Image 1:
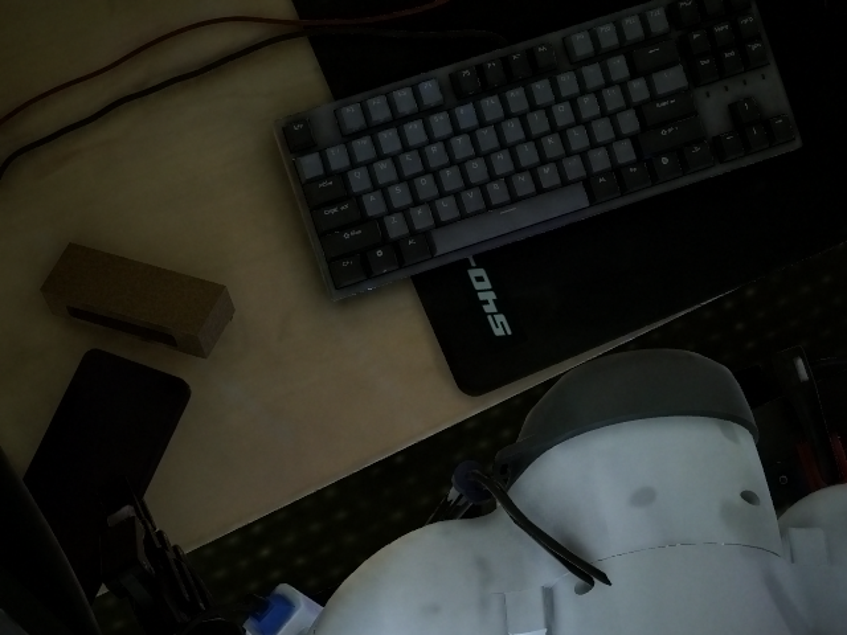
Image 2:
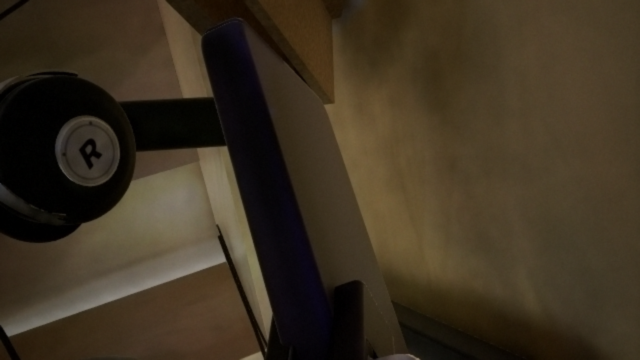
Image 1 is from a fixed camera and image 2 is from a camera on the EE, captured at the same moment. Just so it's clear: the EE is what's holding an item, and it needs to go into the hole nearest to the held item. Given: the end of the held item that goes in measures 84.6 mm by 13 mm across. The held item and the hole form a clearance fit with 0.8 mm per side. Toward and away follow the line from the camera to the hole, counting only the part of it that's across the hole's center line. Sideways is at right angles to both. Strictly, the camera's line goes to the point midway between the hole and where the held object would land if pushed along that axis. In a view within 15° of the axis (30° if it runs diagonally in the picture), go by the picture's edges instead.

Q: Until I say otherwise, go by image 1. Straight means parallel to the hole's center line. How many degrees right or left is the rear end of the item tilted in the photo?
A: 5° right.

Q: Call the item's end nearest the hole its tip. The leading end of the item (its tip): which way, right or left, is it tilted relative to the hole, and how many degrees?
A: Left, 5°

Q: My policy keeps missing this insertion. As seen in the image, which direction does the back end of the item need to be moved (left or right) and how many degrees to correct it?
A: Left, 5 degrees

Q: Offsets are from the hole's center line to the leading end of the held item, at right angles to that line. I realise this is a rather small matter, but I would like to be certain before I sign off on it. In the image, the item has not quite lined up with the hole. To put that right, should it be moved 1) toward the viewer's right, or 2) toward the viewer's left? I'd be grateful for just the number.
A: 2

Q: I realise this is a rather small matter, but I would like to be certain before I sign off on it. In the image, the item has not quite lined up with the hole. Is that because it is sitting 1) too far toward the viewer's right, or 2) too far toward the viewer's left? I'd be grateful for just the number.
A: 1

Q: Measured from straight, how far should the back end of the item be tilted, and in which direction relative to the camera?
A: 15°, toward the camera

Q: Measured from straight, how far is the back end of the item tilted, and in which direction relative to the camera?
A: 15°, away from the camera
